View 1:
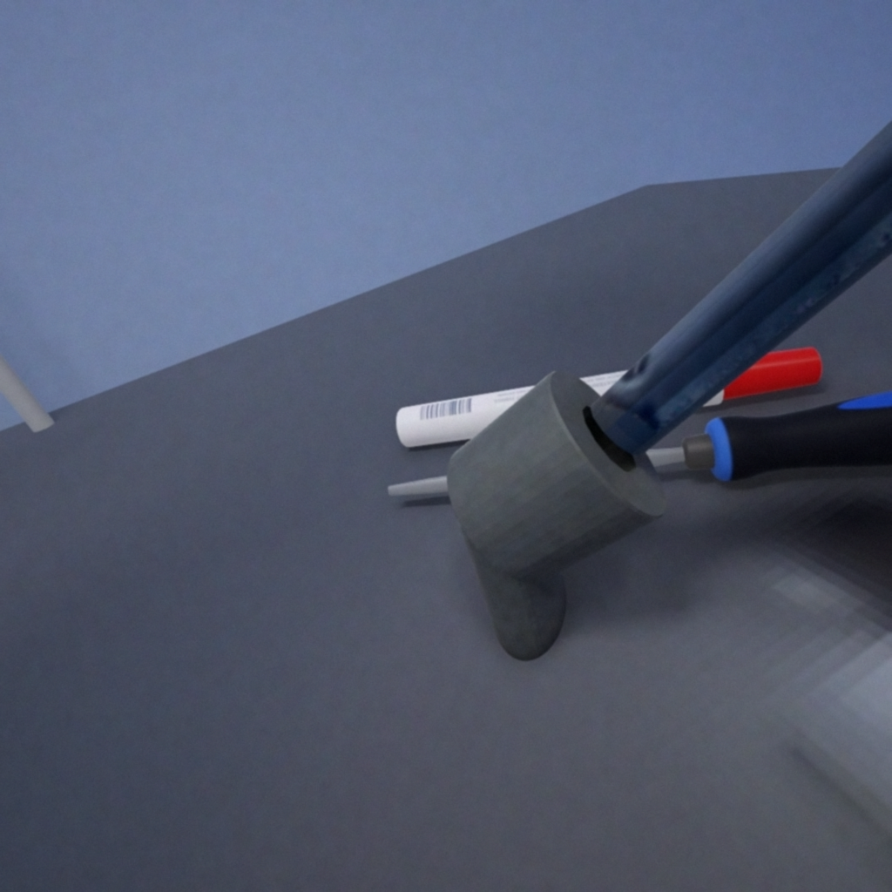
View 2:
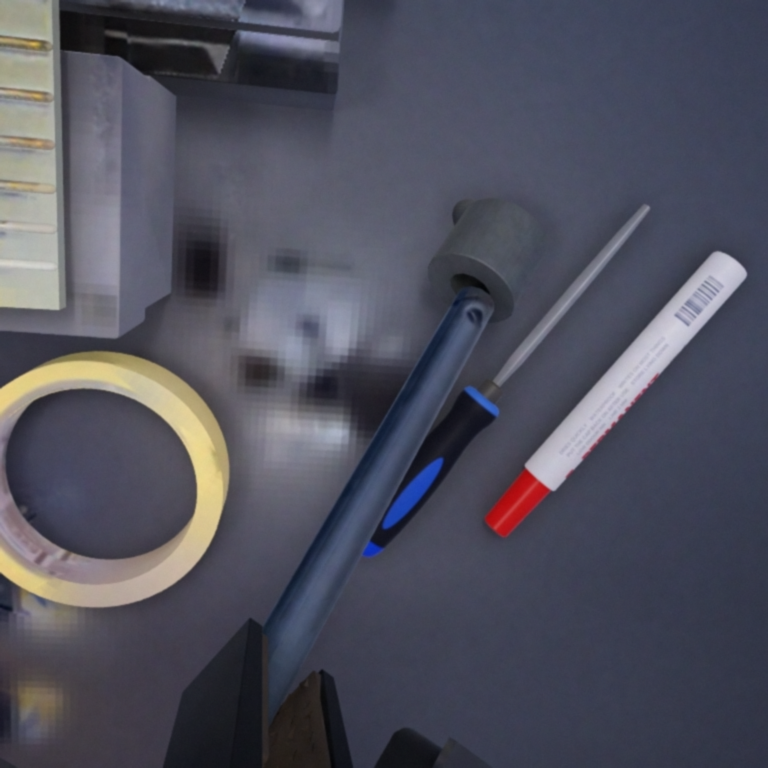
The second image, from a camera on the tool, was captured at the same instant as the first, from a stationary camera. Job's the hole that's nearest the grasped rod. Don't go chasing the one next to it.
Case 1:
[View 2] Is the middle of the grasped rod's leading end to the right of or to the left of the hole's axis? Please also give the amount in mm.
right, 4.0 mm
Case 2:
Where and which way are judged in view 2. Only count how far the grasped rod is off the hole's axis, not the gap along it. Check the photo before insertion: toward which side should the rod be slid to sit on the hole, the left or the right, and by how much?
The left, 4.0 mm
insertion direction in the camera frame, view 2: [0.49, -0.76, 0.43]
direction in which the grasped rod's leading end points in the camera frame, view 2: [0.44, -0.72, 0.54]
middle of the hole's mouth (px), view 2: x=470, y=289
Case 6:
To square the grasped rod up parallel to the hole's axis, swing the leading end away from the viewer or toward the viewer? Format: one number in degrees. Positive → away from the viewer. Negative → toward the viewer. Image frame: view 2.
-7
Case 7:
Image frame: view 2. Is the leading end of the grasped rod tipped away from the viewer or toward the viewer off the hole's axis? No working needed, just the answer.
away
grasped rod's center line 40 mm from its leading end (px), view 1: x=806, y=261
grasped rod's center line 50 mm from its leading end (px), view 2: x=417, y=404
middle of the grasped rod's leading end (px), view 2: x=475, y=301
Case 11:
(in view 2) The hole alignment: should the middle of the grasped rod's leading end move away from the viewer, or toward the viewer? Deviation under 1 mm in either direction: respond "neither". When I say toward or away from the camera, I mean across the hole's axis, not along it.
toward
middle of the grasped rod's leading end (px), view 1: x=617, y=428
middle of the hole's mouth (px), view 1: x=609, y=438
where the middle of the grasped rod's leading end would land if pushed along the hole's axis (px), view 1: x=612, y=431
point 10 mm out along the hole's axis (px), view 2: x=457, y=310
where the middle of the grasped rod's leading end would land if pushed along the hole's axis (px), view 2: x=477, y=299
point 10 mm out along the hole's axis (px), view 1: x=654, y=408
